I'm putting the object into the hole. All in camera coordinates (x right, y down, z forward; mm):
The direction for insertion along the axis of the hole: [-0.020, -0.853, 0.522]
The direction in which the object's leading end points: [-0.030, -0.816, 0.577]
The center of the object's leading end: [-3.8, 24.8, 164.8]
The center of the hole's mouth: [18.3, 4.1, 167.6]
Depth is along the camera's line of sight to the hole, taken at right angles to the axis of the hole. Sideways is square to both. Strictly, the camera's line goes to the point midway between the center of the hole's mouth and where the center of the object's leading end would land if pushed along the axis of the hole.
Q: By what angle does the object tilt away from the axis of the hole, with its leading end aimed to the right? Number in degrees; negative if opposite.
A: -1
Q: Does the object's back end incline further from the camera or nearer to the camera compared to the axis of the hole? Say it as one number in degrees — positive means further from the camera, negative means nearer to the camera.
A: -4
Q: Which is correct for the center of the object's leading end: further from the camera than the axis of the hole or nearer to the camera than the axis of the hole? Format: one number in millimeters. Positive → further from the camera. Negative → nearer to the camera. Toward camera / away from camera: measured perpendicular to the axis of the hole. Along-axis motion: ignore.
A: 7.1
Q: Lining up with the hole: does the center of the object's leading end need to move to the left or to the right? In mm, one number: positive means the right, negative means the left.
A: 22.9
